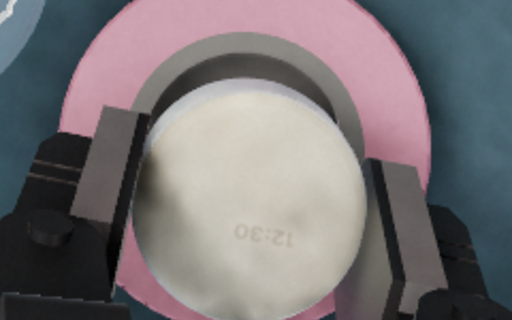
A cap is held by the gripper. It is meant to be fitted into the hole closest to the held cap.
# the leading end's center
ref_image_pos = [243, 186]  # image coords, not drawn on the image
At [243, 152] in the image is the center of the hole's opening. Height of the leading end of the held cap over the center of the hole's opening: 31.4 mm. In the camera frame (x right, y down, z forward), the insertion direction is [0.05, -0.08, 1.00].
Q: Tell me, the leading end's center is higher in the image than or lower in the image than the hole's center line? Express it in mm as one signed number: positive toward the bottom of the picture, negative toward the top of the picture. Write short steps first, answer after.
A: Leading end at [243, 186], hole at [243, 152]
Gap along the axis ≈ 31.4 mm
Pushed straight in, it lands at [242, 149]
Its miss has a component of 2.8 px toward the top of the picture
Scale that way ≈ 5.96 px/mm
Offset = 2.8 / 5.96 = 0.5 mm
=> -0.5

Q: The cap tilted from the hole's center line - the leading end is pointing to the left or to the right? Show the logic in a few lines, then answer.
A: Leading end at [243, 186]
10 mm back along its center line: [247, 198]
If it were straight, that would be at [244, 200]
The difference has a component of 3.2 px to the right
At about 7.29 px/mm, that's 3.2 / 7.29 = 0.4 mm
Its back end leans asin(0.4 / 10) = 2° that way, so its leading end points to the left
=> left
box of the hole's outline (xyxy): [143, 52, 343, 250]
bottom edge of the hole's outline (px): [242, 250]
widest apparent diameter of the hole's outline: 201 px
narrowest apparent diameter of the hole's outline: 197 px
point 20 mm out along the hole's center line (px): [244, 174]
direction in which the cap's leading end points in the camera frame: [0.01, -0.05, 1.00]
